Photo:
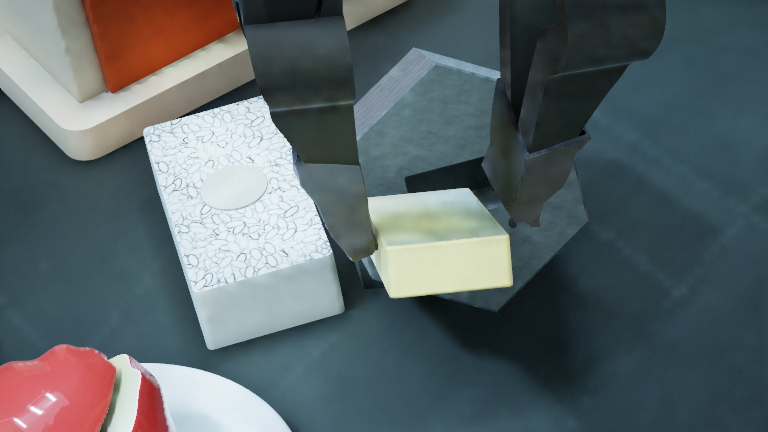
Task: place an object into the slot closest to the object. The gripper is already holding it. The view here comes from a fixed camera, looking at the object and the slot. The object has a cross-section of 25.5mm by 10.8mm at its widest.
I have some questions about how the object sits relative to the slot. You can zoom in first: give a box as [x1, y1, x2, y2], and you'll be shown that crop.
[210, 40, 580, 410]
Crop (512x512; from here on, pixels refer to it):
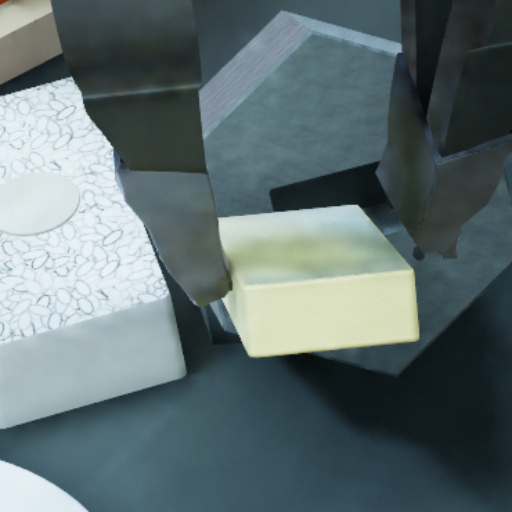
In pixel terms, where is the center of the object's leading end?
[285, 243]
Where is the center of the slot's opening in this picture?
[354, 205]
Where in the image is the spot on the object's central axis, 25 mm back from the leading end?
[299, 264]
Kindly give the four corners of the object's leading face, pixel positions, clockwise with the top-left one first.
[207, 218], [358, 203], [364, 267], [213, 282]
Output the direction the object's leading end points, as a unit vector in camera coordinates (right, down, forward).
[-0.08, -0.14, 0.99]
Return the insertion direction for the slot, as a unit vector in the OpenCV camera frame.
[-0.09, -0.13, 0.99]
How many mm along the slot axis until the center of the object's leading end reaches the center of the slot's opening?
Hard to tell from nearly end-on: roughly 4 to 67 mm. A side view would help.
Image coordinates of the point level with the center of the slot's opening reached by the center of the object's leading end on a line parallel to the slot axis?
[278, 234]
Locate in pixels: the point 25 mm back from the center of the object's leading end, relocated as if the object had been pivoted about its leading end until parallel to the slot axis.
[301, 263]
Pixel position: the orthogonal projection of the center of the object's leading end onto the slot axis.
[362, 213]
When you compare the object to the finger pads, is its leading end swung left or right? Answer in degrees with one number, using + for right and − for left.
3.6
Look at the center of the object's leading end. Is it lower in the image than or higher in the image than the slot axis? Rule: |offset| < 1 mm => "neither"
Lower
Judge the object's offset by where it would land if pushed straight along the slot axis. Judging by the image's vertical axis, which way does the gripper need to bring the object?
Up
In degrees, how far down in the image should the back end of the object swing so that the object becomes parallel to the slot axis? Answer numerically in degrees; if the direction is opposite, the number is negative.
-0.2
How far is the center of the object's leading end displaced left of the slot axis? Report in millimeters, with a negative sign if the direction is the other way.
13
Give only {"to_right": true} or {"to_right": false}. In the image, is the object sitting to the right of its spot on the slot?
{"to_right": false}
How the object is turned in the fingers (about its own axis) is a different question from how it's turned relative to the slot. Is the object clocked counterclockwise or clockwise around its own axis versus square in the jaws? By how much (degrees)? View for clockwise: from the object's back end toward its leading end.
2.0° clockwise
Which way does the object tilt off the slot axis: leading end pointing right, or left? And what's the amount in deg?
0.9° right
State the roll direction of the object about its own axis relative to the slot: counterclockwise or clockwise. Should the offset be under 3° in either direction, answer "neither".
Clockwise
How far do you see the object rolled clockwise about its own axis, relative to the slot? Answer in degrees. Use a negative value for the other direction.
8.9
